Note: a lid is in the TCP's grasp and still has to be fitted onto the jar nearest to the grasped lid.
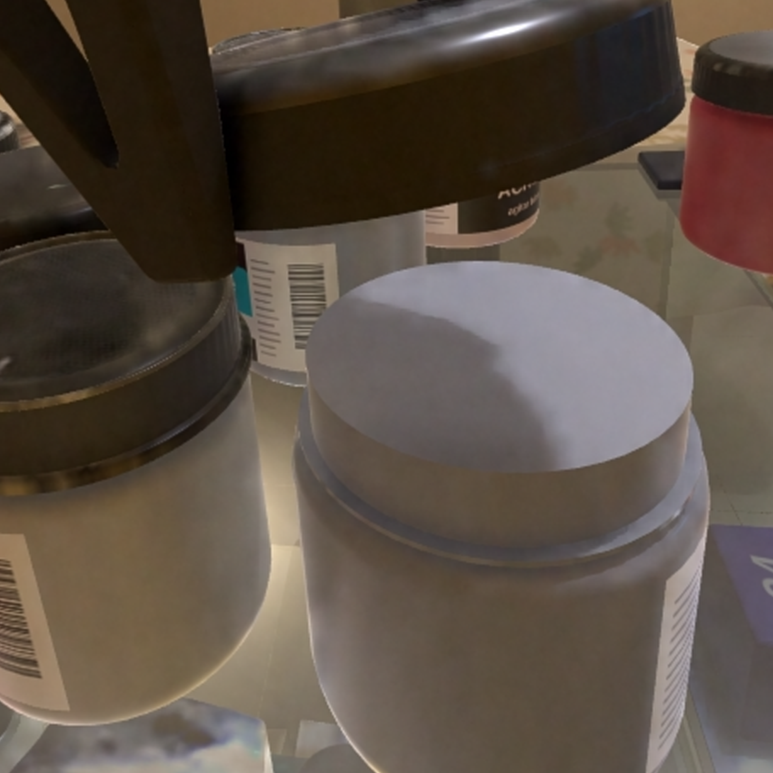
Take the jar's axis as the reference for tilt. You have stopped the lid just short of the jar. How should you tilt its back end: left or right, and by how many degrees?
Right, 9.2°
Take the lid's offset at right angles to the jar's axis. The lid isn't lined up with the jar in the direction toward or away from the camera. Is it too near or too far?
Too near
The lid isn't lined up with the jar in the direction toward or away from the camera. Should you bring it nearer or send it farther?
Farther
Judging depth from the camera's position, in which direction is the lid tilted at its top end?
Away from the camera's position
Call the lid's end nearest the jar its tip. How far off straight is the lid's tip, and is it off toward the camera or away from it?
6.1°, toward the camera
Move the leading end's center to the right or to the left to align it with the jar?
Right
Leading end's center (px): [397, 138]
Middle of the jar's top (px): [487, 344]
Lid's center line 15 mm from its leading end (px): [374, 26]
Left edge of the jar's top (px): [305, 340]
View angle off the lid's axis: 78.3°
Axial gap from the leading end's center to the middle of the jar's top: 42.2 mm
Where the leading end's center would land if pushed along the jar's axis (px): [408, 403]
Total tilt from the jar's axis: 11.1°
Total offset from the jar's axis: 20.8 mm
